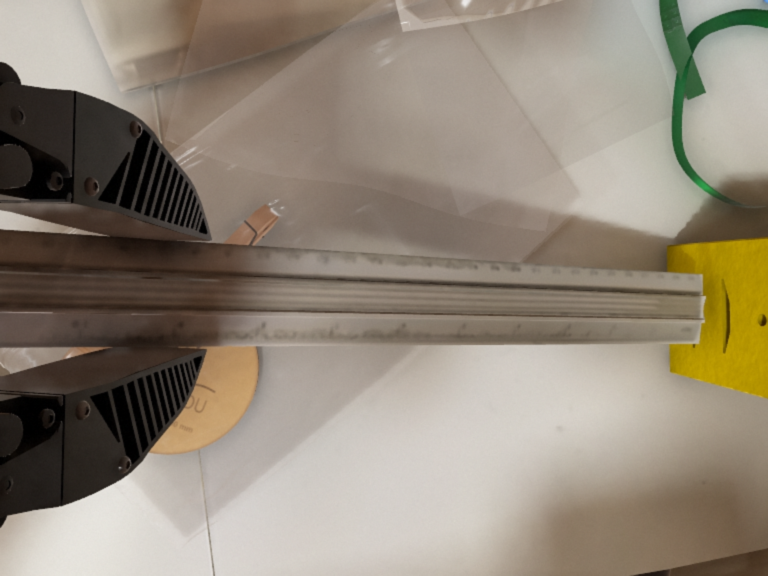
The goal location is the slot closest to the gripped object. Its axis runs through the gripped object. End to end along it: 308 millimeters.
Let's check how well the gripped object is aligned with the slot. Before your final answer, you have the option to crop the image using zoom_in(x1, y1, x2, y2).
zoom_in(368, 90, 768, 490)
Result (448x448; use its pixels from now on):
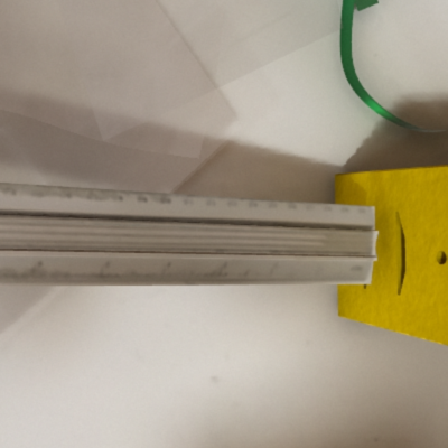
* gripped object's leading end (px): (374, 245)
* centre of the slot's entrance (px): (401, 253)
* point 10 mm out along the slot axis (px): (377, 254)
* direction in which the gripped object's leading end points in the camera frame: [0.90, 0.03, 0.43]
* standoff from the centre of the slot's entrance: 7.5 mm
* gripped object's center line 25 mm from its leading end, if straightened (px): (316, 248)
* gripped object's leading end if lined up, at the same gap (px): (383, 254)
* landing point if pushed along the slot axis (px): (391, 244)
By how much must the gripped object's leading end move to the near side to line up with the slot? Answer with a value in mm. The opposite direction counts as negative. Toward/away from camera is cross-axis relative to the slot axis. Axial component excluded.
+5.6
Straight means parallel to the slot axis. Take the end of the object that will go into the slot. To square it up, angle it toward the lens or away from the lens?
Toward the lens
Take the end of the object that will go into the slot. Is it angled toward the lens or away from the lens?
Away from the lens
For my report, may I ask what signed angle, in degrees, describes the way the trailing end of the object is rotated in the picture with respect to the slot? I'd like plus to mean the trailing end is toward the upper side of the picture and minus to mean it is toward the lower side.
+3°
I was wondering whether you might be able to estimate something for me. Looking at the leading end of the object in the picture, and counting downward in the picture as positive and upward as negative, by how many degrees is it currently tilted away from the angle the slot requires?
+3°
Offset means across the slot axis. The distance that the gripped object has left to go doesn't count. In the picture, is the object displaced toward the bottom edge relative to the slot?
No
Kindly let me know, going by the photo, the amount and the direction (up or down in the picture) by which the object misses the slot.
Up, 3.8 mm
